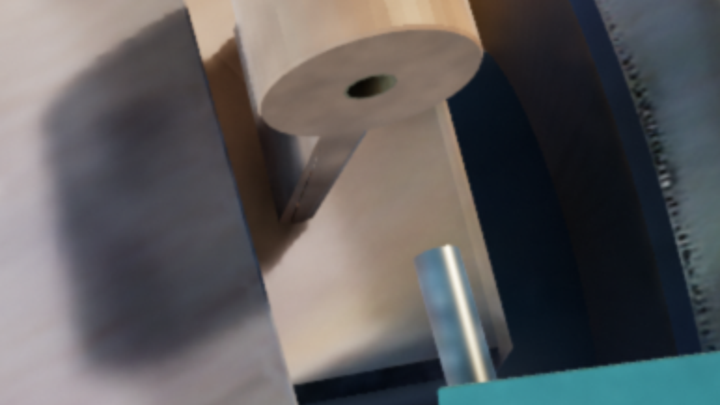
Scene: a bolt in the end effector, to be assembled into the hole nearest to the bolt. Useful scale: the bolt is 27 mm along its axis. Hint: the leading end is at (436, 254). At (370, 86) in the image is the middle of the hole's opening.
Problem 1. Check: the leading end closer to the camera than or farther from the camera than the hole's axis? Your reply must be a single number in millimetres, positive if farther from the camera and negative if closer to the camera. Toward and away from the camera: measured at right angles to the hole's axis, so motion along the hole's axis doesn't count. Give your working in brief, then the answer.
Leading end at (436, 254), hole at (370, 86)
Gap along the axis ≈ 27.5 mm
Pushed straight in, it lands at (382, 64)
Its miss has a component of 18.3 px closer to the camera
Scale that way ≈ 2.98 px/mm
Offset = 18.3 / 2.98 = 6.1 mm
So: -6.1
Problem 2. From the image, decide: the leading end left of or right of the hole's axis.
Right
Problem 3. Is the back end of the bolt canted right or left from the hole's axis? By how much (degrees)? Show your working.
Leading end at (436, 254)
10 mm back along its center line: (457, 329)
If it were straight, that would be at (456, 329)
The difference has a component of 0.2 px right
At about 8.18 px/mm, that's 0.2 / 8.18 = 0.0 mm
Its back end leans asin(0.0 / 10) = 0° that way
So: 0°
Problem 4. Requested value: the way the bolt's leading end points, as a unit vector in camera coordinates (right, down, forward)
[-0.19, -0.92, 0.34]
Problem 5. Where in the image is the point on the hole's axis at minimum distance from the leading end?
(421, 271)
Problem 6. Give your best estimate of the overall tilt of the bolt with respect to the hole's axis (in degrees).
0°
